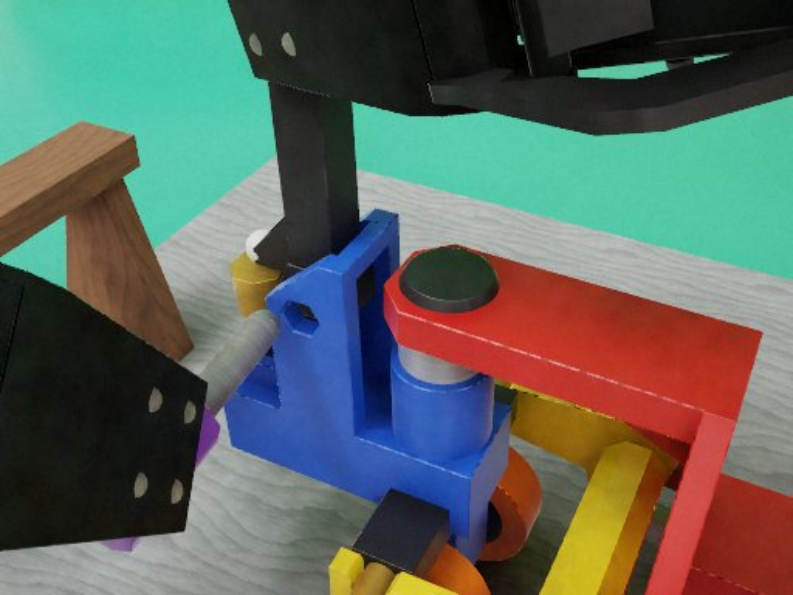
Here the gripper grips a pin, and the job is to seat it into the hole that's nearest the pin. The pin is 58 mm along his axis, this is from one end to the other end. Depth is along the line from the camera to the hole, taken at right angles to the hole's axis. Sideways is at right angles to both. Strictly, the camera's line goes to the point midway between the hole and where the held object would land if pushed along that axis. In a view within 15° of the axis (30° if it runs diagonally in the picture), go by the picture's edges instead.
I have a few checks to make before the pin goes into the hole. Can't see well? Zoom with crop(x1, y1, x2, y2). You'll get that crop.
crop(190, 270, 380, 460)
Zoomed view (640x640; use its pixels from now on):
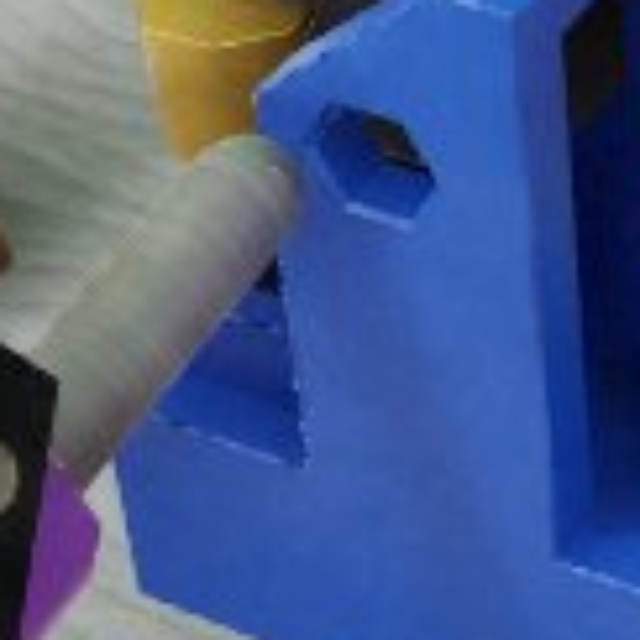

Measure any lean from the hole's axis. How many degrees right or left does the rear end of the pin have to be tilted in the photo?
4° left.

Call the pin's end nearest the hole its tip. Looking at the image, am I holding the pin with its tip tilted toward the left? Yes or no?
Yes

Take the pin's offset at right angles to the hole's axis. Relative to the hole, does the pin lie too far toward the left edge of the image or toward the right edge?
It lies too far toward the left edge.

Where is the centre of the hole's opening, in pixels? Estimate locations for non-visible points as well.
(372, 166)

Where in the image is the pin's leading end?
(267, 168)

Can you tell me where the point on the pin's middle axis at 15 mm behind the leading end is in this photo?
(141, 319)

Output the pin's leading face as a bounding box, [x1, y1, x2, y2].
[220, 126, 314, 210]

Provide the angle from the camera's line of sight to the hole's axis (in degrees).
51°

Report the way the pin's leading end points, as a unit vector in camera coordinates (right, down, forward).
[0.43, -0.61, 0.66]

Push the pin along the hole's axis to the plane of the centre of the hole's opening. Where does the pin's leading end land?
(297, 138)

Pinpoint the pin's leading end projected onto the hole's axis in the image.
(342, 197)

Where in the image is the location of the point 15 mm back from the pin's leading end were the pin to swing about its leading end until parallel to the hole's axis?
(131, 306)
